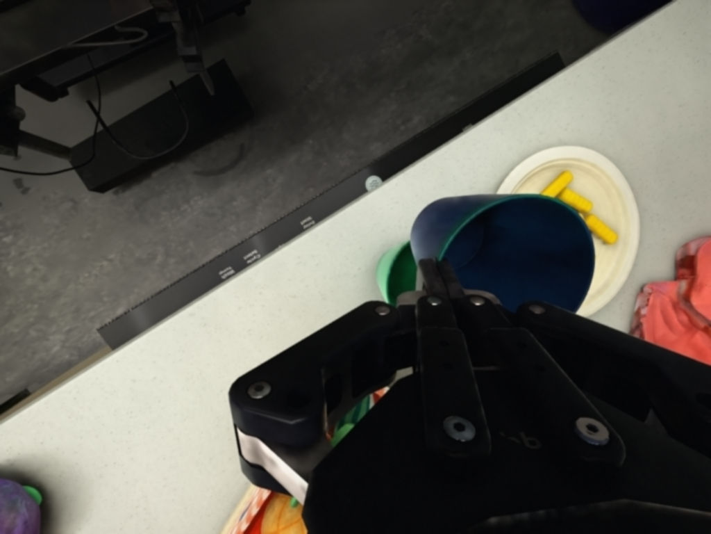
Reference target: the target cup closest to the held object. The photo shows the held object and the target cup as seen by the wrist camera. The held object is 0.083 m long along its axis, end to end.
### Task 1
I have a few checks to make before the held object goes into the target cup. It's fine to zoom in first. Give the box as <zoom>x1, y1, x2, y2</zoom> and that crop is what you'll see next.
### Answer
<zoom>230, 20, 630, 420</zoom>
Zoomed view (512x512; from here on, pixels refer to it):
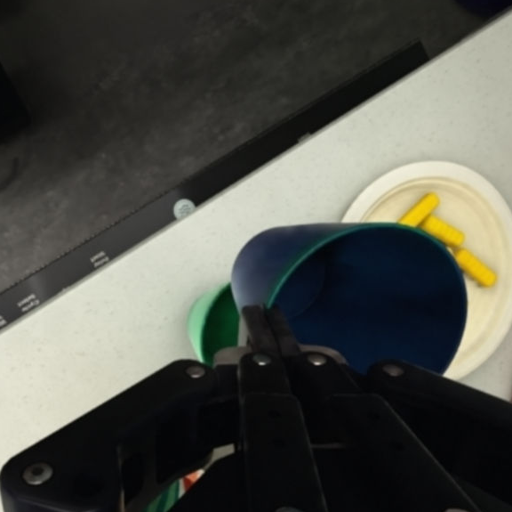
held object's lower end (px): [278, 275]
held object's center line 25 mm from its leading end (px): [298, 289]
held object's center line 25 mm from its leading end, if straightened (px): [302, 276]
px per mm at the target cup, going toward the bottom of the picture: 1.7
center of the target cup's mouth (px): [265, 339]
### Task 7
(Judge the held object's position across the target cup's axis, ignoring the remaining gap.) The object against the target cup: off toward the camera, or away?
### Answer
toward the camera
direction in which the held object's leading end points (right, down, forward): [-0.14, -0.33, 0.93]
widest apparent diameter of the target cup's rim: 131 px
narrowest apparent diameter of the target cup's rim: 120 px
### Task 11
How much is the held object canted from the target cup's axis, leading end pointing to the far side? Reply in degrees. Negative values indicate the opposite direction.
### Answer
0
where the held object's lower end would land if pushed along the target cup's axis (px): [260, 274]
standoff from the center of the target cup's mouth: 23 mm
